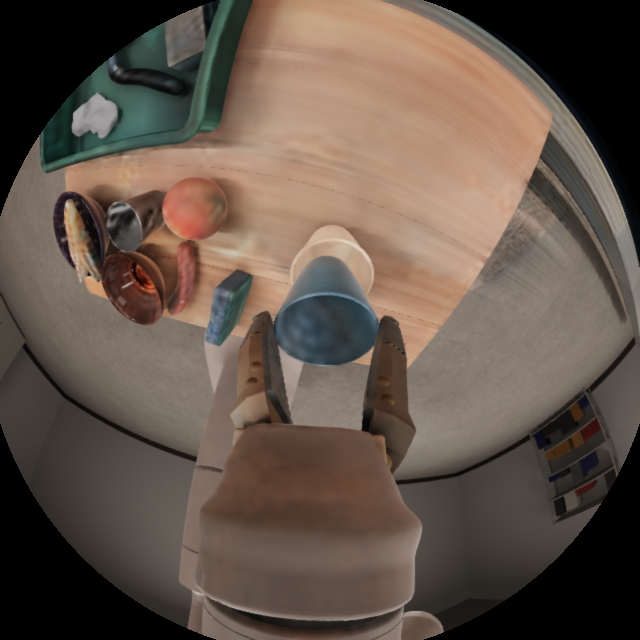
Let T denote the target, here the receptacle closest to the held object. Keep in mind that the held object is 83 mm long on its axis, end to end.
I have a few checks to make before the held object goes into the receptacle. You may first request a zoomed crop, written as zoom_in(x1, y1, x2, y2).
zoom_in(240, 200, 390, 350)
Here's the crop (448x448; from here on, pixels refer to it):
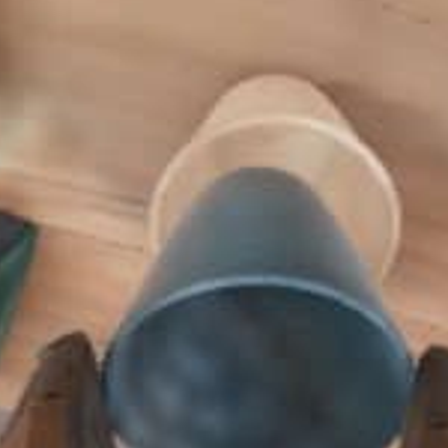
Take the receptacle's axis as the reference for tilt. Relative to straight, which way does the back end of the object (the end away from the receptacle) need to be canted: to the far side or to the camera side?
Camera side
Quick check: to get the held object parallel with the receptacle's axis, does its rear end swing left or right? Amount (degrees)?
0°
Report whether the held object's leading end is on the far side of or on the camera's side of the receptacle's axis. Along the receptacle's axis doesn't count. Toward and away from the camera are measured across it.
Camera's side
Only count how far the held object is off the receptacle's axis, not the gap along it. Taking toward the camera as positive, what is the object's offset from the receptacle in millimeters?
5.3 mm
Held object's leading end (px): (258, 225)
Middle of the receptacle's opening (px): (274, 234)
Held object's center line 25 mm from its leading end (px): (258, 269)
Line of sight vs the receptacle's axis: 31°
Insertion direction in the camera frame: [0.03, -0.66, 0.75]
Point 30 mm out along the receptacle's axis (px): (275, 283)
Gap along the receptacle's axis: 3.0 mm
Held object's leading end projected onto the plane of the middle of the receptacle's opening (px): (259, 221)
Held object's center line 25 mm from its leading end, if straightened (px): (258, 265)
